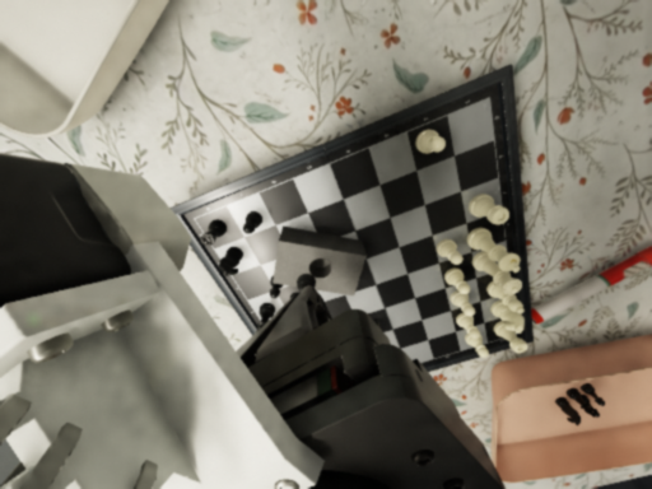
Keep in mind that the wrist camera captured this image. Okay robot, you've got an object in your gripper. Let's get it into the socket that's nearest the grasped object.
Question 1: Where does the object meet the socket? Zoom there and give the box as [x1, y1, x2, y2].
[280, 190, 410, 320]
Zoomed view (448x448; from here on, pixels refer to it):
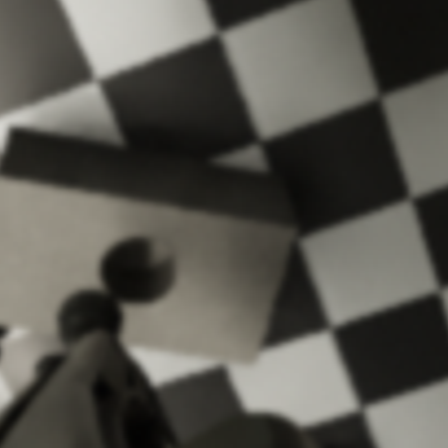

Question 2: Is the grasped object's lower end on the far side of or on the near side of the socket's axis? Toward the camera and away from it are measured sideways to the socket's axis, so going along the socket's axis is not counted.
near side

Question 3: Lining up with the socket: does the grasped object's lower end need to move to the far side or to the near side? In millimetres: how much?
far side, 3.4 mm

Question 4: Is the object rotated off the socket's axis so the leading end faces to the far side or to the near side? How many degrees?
Unclear from this view: probably between 10° to the near side and 24° to the far side. A closer look or another angle would help.

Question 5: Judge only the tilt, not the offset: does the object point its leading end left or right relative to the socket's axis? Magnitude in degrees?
Hard to tell from this view: probably between 6° left and 28° right. I'd look again from closer, or from another side.

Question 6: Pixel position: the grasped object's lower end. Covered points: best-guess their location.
(90, 315)

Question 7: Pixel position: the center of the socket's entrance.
(138, 271)

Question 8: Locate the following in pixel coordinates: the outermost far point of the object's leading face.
(90, 342)

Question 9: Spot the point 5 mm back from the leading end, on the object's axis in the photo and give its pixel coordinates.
(89, 330)

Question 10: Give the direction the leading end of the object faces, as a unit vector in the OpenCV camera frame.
[-0.02, -0.43, 0.90]

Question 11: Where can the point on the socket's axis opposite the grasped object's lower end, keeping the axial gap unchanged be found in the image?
(139, 331)

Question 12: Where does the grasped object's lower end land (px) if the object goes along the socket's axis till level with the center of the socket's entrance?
(95, 256)

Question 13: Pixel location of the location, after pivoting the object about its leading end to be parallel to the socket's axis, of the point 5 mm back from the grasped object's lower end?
(89, 330)
